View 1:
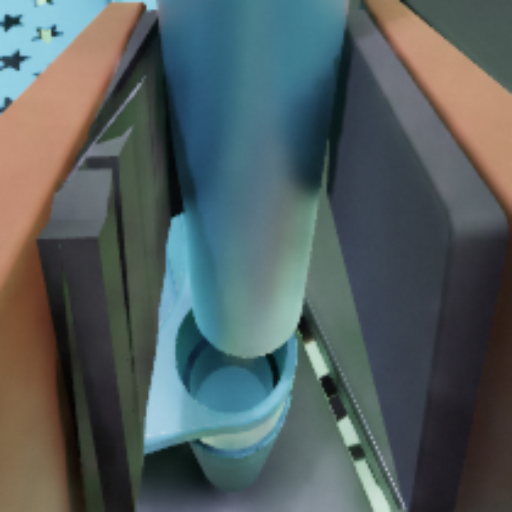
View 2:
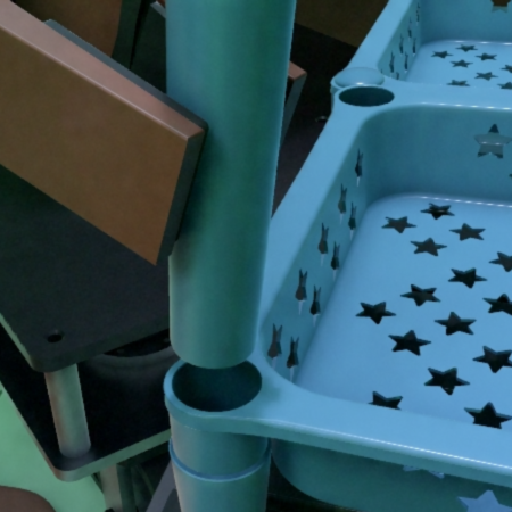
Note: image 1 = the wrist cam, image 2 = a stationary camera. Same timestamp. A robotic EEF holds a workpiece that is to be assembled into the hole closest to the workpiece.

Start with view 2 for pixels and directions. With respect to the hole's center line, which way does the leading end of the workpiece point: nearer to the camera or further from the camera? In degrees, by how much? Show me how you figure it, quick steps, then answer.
If it were straight, the workpiece would be seen about 53° from end-on
It's seen about 49° from end-on
Its top leans 53 - 49 = 4° nearer to the camera, so its leading end points further from the camera
Answer: 4 degrees further
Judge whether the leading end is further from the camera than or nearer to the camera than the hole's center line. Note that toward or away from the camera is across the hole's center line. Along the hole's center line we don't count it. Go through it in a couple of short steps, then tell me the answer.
View 2: leading end at x=212, y=343, hole at x=216, y=380
View 1: leading end at x=247, y=303, hole at x=230, y=346
Let g be the gap along the axis, d the offset away from view 2's camera, and s the offset to the right in view 2
s ≈ -0.3 mm
In view 2 it looks 7.7 mm out along the axis: 0.77 g + 0.64 d = 7.7
In view 1 it looks 5.9 mm out along the axis: 0.33 g - 0.58 d + 0.74 s = 5.9
Solving: g = 12.7 mm, d = -3.3 mm
Answer: Nearer
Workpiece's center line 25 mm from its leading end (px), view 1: x=248, y=204
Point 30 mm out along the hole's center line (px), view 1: x=229, y=262
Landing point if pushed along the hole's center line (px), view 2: x=215, y=390
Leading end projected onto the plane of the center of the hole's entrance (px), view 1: x=246, y=334
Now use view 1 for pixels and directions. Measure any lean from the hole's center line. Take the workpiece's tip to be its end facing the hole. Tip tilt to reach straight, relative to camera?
6° away from the camera.
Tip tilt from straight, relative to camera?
6° toward the camera.
